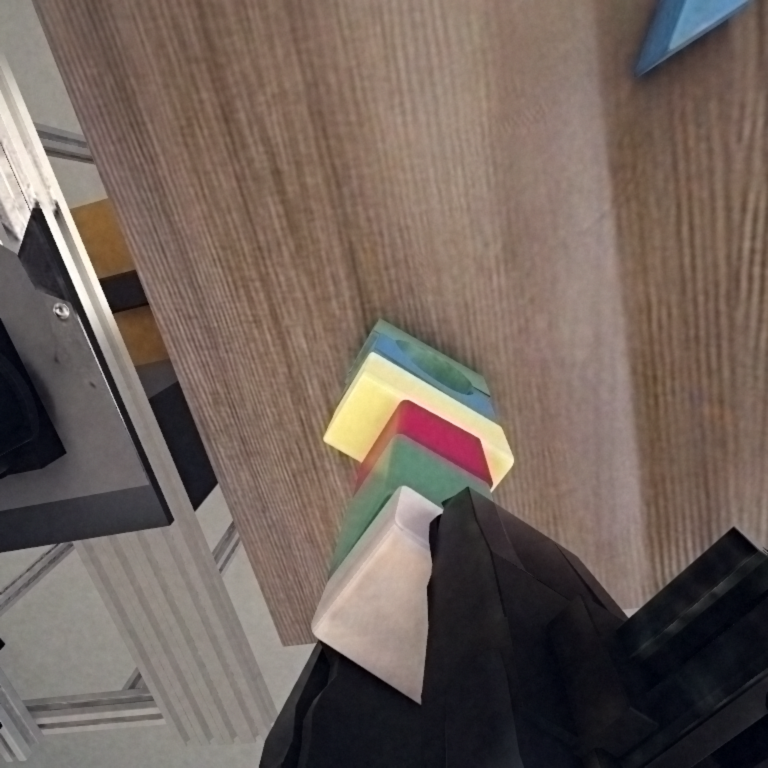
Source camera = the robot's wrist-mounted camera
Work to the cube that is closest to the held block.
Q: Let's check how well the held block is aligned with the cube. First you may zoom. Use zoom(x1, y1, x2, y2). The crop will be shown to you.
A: zoom(220, 380, 560, 720)
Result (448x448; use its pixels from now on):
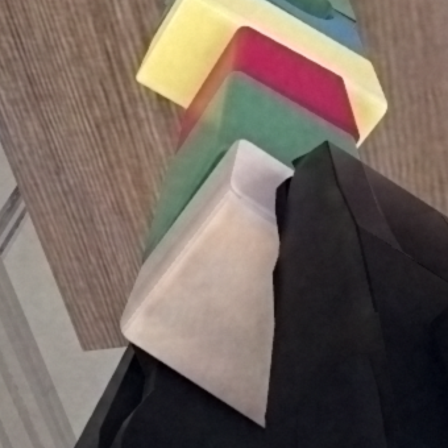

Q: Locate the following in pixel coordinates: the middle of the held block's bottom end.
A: [270, 253]

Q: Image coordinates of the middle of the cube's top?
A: [256, 253]

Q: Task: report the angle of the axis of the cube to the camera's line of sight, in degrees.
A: 41°

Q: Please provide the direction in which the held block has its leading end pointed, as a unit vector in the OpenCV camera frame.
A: [0.15, -0.26, 0.95]

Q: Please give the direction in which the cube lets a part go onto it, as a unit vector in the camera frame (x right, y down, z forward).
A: [0.09, -0.32, 0.94]

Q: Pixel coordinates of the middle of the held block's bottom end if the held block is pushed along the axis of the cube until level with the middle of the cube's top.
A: [270, 240]

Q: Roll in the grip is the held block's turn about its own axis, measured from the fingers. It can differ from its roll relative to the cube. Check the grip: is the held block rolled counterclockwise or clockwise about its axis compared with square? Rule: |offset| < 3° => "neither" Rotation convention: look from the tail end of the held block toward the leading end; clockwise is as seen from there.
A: neither

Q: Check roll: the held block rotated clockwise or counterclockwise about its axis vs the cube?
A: clockwise

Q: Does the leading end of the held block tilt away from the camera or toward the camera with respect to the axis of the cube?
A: away

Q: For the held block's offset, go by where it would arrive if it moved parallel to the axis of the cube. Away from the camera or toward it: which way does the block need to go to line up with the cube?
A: away

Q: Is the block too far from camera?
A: No

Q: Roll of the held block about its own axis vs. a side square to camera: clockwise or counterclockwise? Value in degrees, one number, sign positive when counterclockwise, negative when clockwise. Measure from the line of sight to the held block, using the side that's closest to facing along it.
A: -29

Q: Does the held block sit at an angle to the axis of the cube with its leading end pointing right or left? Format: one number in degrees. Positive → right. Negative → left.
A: +4

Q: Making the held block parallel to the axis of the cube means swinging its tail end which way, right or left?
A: right
